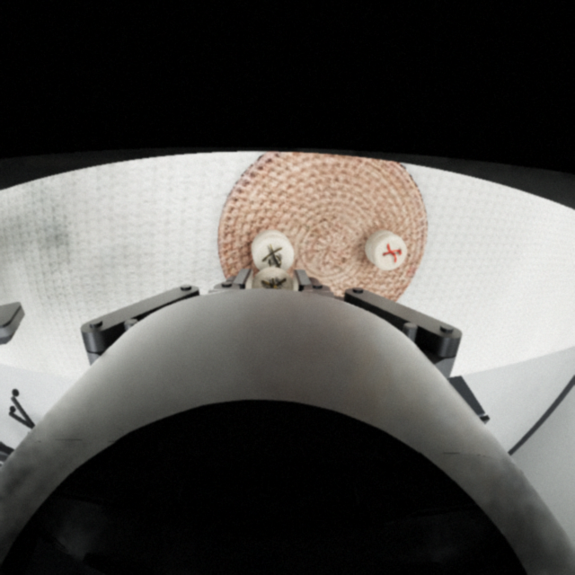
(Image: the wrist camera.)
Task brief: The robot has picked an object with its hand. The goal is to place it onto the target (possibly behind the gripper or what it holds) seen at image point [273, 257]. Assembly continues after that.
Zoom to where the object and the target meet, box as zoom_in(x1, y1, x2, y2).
zoom_in(220, 210, 350, 340)
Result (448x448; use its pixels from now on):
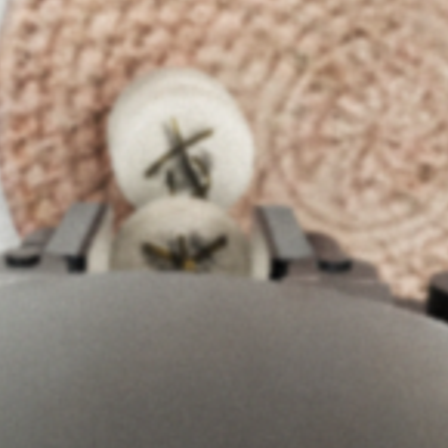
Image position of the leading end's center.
[180, 264]
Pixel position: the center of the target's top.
[184, 165]
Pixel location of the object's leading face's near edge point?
[173, 195]
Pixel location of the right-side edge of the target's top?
[254, 157]
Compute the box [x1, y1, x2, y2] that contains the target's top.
[115, 98, 254, 226]
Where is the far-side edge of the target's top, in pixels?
[191, 227]
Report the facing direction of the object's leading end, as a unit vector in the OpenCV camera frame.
[-0.04, -0.29, 0.96]
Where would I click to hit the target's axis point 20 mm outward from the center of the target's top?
[191, 215]
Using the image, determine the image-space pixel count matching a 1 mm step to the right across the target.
5.5
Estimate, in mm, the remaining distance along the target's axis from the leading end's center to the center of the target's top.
8.4 mm
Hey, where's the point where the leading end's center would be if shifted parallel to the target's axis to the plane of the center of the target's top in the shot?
[178, 242]
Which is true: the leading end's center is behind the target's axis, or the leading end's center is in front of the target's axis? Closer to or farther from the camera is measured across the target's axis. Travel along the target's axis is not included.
Behind
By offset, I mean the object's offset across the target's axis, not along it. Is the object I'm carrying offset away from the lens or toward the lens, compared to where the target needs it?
It's offset away from the lens.
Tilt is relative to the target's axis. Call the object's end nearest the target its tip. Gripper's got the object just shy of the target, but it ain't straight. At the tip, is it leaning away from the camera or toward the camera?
Away
